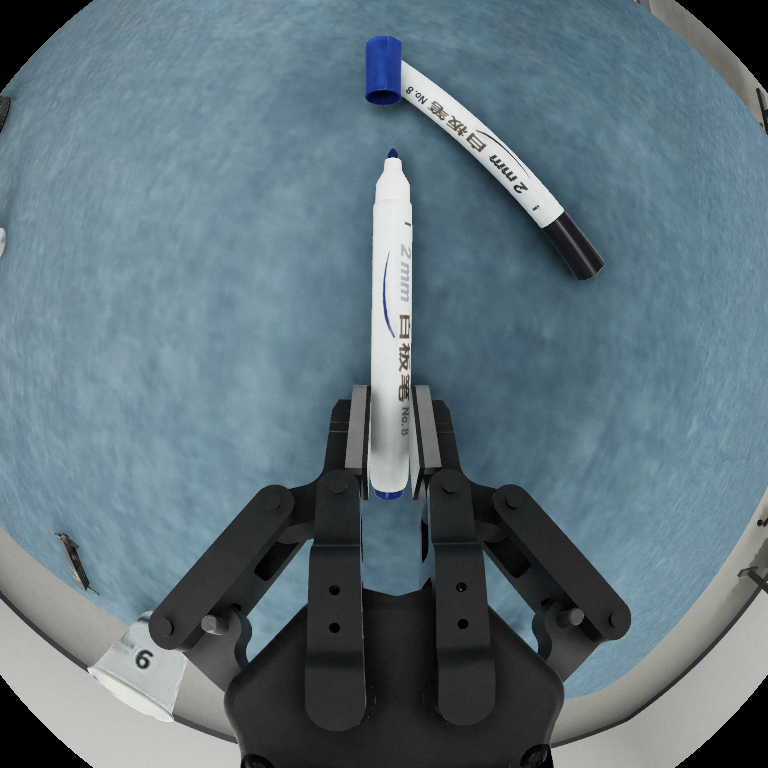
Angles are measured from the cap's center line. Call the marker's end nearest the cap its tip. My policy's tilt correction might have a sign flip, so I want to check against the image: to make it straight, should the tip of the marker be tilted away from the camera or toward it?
The tip should be tilted toward the camera.
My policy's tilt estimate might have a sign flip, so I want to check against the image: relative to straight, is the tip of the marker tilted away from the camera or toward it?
The tip is tilted away from the camera.
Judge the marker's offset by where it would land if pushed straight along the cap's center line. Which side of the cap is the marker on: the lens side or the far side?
the far side
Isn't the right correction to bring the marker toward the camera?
Yes
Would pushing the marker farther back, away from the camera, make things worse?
Yes
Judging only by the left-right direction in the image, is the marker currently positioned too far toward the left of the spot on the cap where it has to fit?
No
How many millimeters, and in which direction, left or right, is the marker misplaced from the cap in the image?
4.0 mm, right
